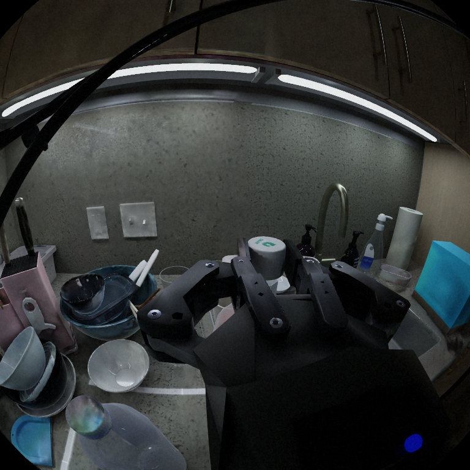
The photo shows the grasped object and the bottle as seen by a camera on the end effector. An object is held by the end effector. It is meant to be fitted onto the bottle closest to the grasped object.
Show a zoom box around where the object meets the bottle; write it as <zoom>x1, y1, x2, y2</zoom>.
<zoom>220, 220, 320, 320</zoom>
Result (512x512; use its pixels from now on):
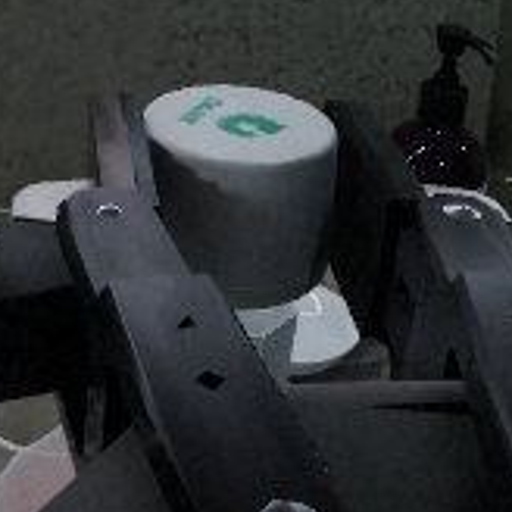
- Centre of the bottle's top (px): [222, 296]
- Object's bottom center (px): [225, 254]
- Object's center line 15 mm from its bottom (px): [234, 169]
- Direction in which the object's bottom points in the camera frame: [-0.04, 0.92, 0.38]
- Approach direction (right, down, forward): [-0.04, 0.93, 0.36]
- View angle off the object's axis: 59 degrees
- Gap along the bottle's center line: 15.6 mm
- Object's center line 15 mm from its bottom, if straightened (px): [234, 169]
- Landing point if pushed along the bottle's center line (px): [215, 334]
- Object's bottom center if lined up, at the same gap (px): [232, 218]
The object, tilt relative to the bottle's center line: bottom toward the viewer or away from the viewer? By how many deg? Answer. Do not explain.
1 degree away
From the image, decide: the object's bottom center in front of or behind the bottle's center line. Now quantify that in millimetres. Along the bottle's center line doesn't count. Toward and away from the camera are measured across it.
12.1 mm in front
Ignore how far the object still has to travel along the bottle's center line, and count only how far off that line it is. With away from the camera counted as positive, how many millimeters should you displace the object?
12.1 mm
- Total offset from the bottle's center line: 12.1 mm
